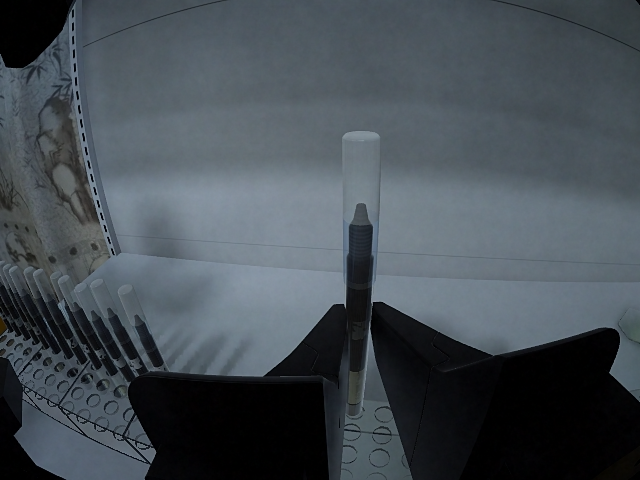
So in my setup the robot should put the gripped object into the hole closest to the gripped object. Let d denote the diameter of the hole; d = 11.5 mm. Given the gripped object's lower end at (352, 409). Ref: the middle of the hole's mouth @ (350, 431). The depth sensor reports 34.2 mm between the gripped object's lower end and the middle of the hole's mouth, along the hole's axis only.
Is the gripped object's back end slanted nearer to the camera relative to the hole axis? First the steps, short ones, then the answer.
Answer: If it were straight, the gripped object would be seen about 31° from end-on
It's seen about 28° from end-on
Its back end leans 31 - 28 = 3° nearer to the camera, so its bottom points further from the camera
=> Yes
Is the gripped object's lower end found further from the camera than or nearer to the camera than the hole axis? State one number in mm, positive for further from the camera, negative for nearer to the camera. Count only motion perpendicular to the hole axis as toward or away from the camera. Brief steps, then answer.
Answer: Bottom at (352, 409), hole at (350, 431)
Gap along the axis ≈ 34.2 mm
Pushed straight in, it lands at (350, 437)
Its miss has a component of 5.8 px nearer to the camera
Scale that way ≈ 1.42 px/mm
Offset = 5.8 / 1.42 = 4.1 mm
=> -4.1
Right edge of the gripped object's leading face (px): (362, 409)
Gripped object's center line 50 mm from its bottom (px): (356, 350)
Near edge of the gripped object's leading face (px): (351, 417)
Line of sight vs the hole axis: 27°
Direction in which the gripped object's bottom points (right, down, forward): [0.05, 0.85, 0.52]
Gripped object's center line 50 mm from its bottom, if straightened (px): (357, 344)
